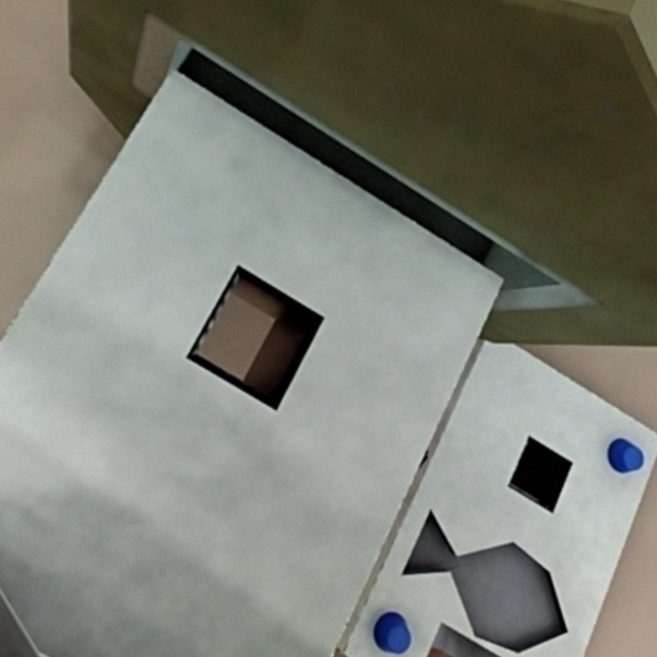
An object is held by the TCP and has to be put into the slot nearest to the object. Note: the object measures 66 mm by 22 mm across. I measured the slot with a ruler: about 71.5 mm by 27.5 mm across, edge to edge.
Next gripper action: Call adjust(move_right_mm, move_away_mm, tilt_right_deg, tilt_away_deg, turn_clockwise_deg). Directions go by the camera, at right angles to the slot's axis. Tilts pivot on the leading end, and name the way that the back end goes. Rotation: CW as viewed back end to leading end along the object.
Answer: adjust(3.0, -3.8, -1, -1, -2)
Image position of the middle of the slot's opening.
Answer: (341, 183)
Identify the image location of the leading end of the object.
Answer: (319, 187)
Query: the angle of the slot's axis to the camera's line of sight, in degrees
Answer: 68 degrees
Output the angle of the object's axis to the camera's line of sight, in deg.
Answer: 71 degrees
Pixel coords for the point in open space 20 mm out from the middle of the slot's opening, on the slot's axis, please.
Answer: (287, 281)
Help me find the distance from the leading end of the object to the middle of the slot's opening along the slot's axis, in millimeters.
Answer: 1 mm
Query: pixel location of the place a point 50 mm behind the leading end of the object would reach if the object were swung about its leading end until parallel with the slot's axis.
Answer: (177, 441)
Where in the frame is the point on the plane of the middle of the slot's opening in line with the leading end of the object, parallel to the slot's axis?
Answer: (323, 182)
